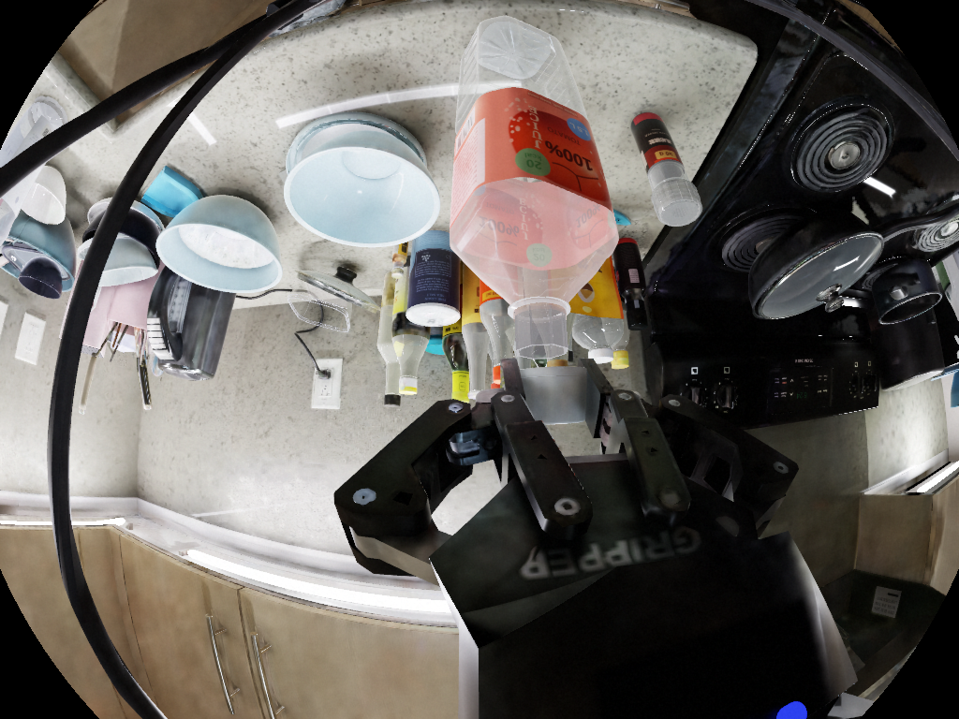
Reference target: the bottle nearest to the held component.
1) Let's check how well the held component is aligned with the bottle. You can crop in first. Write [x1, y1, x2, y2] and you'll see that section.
[440, 270, 620, 450]
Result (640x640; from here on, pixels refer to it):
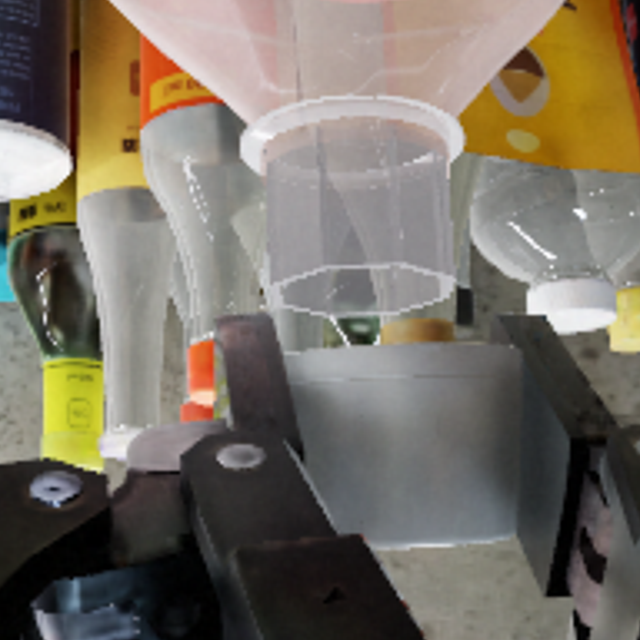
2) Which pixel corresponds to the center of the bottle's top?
(362, 292)
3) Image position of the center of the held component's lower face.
(394, 356)
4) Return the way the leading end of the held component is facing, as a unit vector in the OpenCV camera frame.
[-0.02, -0.99, 0.13]
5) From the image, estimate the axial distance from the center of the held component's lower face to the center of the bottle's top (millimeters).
12.5
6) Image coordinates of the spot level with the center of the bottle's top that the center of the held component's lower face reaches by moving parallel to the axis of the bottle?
(388, 262)
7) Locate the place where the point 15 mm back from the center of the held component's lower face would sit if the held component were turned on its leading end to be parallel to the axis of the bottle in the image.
(399, 473)
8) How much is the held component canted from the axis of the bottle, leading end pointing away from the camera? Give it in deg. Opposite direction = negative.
-8
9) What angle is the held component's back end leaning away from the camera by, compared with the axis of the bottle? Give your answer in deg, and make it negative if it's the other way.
+8
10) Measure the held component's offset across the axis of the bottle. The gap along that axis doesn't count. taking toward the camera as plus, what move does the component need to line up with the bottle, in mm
-13.2 mm
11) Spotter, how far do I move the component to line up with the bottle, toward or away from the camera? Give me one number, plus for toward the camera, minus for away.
-13.2 mm
